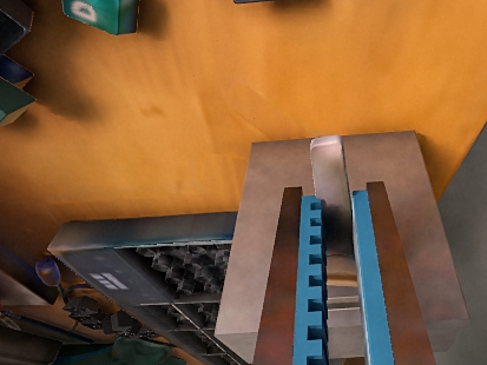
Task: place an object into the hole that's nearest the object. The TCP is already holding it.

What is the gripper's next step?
Roll the object 6° counterclockwise, as seen from its tail end. Shift the object 5.3 mm towards the camera. Then slide it straight in.
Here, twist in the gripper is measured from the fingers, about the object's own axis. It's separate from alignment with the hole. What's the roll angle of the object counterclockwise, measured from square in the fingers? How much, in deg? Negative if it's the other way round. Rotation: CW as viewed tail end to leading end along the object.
-6
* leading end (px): (343, 283)
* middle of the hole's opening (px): (345, 303)
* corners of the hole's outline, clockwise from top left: (306, 300), (383, 295), (384, 305), (306, 310)
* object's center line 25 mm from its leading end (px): (340, 243)
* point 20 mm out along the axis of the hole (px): (341, 274)
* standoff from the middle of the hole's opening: 1.7 mm
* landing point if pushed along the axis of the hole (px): (344, 285)
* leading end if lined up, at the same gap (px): (344, 301)
